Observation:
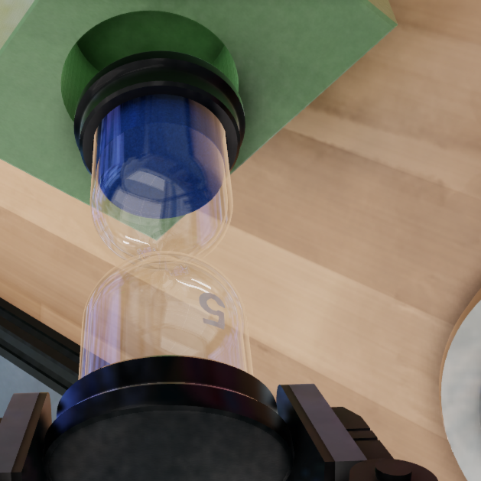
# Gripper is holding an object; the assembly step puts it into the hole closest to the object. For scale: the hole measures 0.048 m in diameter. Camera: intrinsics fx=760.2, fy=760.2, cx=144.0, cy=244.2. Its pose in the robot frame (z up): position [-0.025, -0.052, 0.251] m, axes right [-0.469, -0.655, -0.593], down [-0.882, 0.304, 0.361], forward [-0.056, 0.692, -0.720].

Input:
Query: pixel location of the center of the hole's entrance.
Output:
[149, 90]
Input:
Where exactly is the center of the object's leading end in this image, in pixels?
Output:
[159, 121]
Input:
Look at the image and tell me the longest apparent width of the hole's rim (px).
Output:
178 px
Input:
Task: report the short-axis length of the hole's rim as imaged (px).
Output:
147 px
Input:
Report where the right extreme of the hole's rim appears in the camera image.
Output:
[238, 91]
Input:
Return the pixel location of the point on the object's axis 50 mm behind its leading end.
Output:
[162, 259]
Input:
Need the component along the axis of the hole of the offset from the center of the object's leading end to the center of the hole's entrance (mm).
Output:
5 mm
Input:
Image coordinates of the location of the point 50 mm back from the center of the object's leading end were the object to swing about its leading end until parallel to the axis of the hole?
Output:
[158, 258]
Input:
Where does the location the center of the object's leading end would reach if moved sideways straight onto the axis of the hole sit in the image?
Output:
[149, 102]
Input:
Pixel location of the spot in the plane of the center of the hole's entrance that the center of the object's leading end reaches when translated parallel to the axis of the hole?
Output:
[159, 109]
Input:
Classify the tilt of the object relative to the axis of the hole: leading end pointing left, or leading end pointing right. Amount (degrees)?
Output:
left, 1.0°
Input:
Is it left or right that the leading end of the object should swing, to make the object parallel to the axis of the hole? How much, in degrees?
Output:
right, 1.0°
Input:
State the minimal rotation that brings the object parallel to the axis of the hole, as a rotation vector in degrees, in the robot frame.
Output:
[-1, 1, 0]
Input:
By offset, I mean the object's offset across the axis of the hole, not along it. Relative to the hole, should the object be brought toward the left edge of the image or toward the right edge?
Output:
It should be brought toward the left edge.
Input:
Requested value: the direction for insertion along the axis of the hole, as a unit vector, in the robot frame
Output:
[0.60, 0.24, -0.76]
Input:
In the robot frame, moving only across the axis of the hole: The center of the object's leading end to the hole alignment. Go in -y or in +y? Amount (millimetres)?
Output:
-y, 3 mm
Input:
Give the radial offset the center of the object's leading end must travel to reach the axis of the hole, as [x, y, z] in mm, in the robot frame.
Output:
[5.4, -2.8, 3.4]
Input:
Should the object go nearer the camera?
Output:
Yes
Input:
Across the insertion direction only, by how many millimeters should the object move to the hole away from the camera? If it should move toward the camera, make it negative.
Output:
-6 mm
